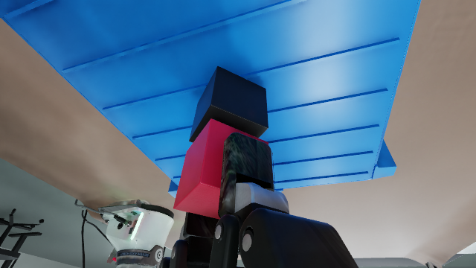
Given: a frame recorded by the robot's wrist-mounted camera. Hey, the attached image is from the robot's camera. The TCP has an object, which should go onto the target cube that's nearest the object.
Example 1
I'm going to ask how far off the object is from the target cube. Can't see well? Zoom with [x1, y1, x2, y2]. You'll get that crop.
[170, 70, 310, 210]
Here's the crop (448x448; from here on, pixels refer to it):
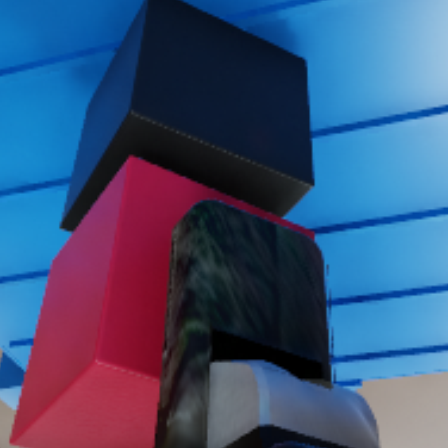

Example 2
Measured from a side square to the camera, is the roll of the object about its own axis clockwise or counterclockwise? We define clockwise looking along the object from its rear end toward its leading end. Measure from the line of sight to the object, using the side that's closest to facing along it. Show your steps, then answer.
Across its leading end, its midline runs from (87,211) to (260,277)
Square to the camera, that would run from (79,235) to (275,256)
So it's rolled about 24° clockwise
So: clockwise

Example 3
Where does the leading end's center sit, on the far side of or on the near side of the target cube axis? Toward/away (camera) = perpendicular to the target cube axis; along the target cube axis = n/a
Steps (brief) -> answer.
Leading end at (178,246), target cube at (181,209)
Gap along the axis ≈ 6.6 mm
Pushed straight on, it lands at (180,217)
Its miss has a component of 8.7 px to the far side
Scale that way ≈ 3.45 px/mm
Offset = 8.7 / 3.45 = 2.5 mm
So: far side

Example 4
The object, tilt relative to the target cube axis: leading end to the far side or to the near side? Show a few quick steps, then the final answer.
If it were straight, the object would be seen about 53° from end-on
It's seen about 55° from end-on
Its rear end leans 55 - 53 = 2° to the far side, so its leading end points to the near side
So: near side
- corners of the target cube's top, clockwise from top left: (129,109), (317,186), (220,284), (57,230)
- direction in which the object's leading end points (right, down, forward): [0.05, -0.78, 0.63]
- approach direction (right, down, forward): [0.04, -0.76, 0.65]
